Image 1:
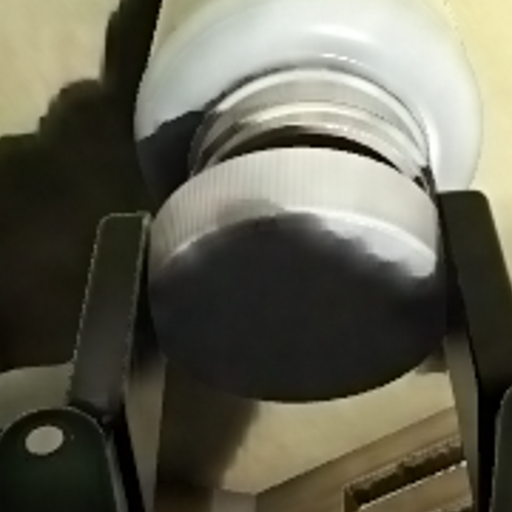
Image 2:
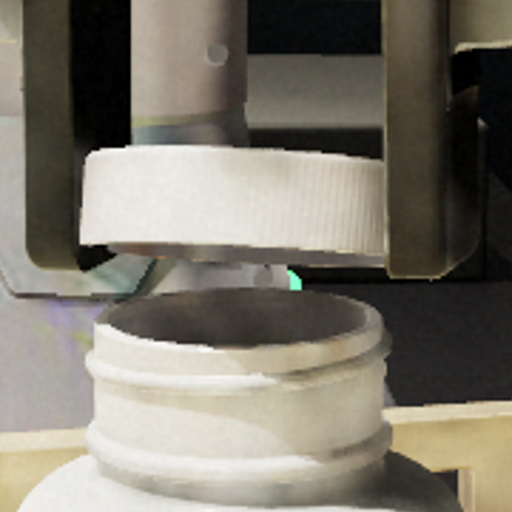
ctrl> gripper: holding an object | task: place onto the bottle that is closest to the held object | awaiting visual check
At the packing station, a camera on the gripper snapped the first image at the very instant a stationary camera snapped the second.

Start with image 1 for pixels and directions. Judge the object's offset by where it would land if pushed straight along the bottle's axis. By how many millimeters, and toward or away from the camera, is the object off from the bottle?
2 mm toward the camera.
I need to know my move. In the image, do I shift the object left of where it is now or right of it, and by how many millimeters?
Right of it, 2 mm
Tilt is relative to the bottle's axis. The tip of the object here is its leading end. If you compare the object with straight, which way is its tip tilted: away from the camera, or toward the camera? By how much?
Toward the camera, 15 degrees
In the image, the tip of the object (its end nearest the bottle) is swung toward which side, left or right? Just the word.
left
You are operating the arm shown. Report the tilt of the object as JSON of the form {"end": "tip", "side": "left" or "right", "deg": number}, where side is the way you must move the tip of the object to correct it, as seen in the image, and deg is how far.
{"end": "tip", "side": "right", "deg": 2}
